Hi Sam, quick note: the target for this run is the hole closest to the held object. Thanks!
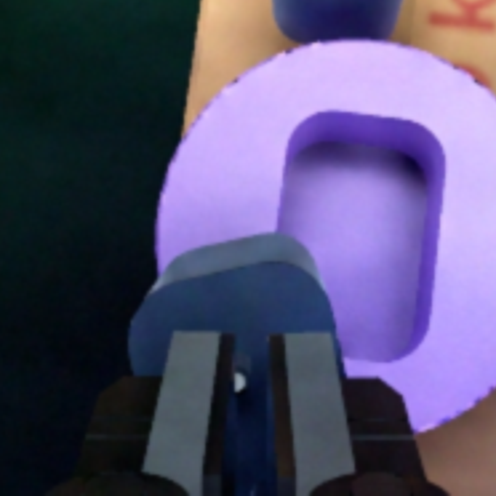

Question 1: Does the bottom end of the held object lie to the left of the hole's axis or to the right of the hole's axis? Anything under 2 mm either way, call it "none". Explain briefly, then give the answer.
Bottom at [254, 361], hole at [357, 234]
Gap along the axis ≈ 5.7 mm
Pushed straight in, it lands at [255, 361]
Its miss has a component of 101.7 px to the left
Scale that way ≈ 6.5 px/mm
Offset = 101.7 / 6.5 = 15.6 mm
Final answer: left
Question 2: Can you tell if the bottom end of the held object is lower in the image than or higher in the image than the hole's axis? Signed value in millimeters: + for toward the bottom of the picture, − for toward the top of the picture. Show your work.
Bottom at [254, 361], hole at [357, 234]
Gap along the axis ≈ 5.7 mm
Pushed straight in, it lands at [255, 361]
Its miss has a component of 127.3 px toward the bottom of the picture
Scale that way ≈ 6.57 px/mm
Offset = 127.3 / 6.57 = 19.4 mm
Final answer: 19.4
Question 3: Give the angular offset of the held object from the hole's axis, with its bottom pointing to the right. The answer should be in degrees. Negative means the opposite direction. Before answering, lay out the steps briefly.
Bottom at [254, 361]
50 mm back along its center line: [251, 432]
If it were straight, that would be at [244, 356]
The difference has a component of 7.2 px to the right
At about 8.77 px/mm, that's 7.2 / 8.77 = 0.8 mm
Its top leans asin(0.8 / 50) = 1° that way, so its bottom points to the left
Final answer: -1
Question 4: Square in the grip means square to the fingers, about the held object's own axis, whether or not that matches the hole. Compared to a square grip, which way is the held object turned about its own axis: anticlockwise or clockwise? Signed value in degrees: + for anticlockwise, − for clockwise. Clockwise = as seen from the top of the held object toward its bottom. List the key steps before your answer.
Across its bottom, its midline runs from [175, 378] to [333, 343]
Square in the fingers, that would run from [173, 360] to [335, 361]
So it's rolled about 13° anticlockwise
Final answer: 13
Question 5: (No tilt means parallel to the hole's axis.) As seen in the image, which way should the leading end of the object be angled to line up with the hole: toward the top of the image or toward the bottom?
bottom
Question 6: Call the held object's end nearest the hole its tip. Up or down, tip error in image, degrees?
Up 10°
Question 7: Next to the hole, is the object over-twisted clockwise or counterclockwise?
counterclockwise
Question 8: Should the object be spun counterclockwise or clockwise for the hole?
Clockwise
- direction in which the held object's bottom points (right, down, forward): [-0.03, 0.04, 1.00]
